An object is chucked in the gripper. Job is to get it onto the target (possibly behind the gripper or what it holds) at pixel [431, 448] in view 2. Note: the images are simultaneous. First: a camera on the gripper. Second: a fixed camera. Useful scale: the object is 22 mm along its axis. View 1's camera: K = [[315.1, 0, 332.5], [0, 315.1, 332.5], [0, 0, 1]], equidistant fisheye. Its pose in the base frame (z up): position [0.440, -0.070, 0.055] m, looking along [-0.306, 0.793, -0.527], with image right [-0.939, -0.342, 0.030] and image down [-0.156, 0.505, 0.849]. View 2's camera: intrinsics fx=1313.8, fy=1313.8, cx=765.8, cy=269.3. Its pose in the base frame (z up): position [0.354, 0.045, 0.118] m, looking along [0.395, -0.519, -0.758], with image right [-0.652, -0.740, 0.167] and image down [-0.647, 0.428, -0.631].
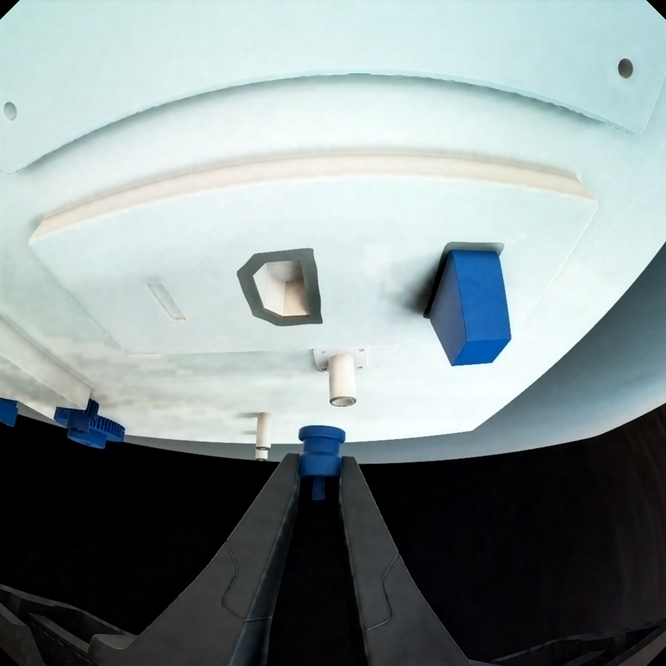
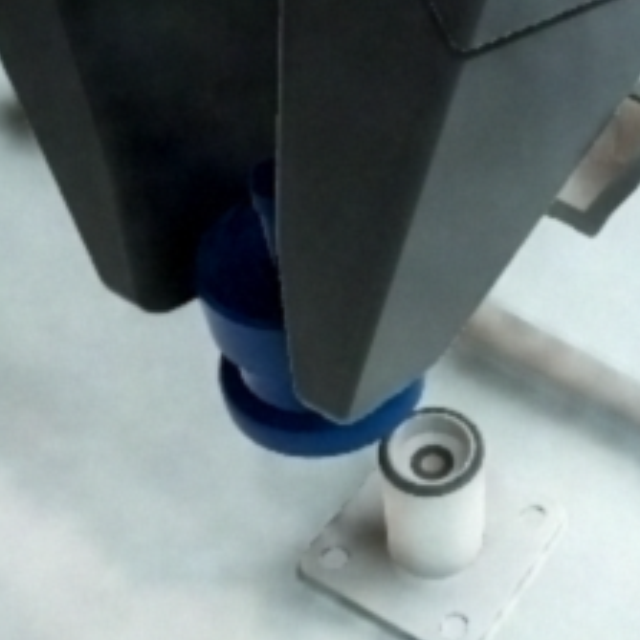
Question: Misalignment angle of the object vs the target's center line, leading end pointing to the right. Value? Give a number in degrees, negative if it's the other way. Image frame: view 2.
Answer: +3
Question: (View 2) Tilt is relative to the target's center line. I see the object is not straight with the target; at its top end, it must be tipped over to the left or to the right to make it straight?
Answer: It must be tipped to the right.
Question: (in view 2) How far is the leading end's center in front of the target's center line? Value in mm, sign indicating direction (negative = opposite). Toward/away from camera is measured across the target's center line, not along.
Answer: -2.1
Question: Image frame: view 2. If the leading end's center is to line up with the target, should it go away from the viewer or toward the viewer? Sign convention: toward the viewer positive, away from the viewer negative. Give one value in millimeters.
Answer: +2.1
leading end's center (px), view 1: (322, 430)
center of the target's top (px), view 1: (343, 402)
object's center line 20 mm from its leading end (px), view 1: (318, 493)
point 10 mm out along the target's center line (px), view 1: (344, 433)
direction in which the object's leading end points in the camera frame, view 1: [0.05, -0.85, 0.53]
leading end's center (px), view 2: (327, 382)
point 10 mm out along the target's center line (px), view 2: (428, 378)
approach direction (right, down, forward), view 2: [-0.17, 0.63, 0.76]
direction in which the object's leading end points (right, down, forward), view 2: [-0.10, 0.67, 0.74]
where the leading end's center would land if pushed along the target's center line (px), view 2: (336, 438)
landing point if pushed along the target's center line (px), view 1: (321, 406)
